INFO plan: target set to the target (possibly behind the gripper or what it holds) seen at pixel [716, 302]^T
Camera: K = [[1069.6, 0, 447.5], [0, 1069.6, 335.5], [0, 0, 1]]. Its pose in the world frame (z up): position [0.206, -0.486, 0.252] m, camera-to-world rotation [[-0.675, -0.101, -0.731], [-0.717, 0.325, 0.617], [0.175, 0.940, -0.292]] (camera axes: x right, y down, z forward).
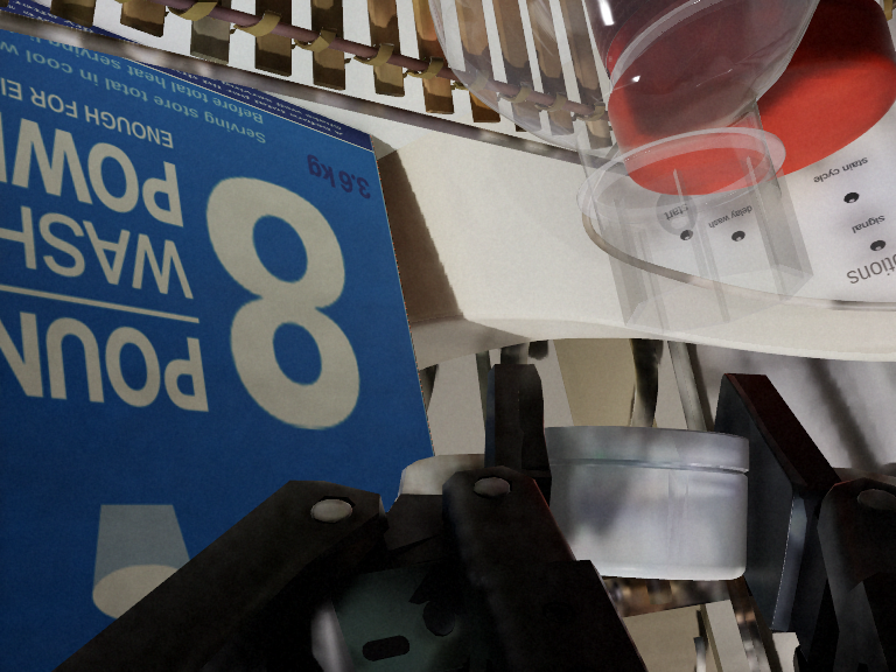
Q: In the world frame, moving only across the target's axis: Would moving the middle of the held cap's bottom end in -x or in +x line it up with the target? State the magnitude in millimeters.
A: 2 mm -x

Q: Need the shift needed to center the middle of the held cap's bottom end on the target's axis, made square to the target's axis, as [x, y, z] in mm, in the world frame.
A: [-2.0, -16.1, 0.0]

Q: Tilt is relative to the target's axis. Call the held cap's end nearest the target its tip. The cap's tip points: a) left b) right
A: b

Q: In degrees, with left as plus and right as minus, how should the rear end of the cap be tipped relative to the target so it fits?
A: -14°

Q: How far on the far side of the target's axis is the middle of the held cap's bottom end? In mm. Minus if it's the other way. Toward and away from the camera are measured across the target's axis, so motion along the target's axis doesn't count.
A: 6

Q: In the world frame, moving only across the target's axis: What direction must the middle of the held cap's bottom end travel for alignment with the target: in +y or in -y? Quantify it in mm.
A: 16 mm -y

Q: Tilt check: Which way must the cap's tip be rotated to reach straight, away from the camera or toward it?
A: The tip must be rotated 4° away from the camera.

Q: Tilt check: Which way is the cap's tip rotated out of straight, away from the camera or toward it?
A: The tip is rotated 4° toward the camera.

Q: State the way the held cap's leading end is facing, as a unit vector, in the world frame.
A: [-0.05, -0.26, -0.97]

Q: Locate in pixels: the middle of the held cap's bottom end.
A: (638,435)

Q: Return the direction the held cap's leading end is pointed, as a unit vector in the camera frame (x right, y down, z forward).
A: [0.05, -0.99, 0.16]

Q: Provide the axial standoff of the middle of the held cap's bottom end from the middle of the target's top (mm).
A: 15

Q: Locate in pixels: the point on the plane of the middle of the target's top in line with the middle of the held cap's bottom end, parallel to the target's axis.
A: (615,337)

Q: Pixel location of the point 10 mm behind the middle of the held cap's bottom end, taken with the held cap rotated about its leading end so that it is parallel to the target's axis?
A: (654,503)
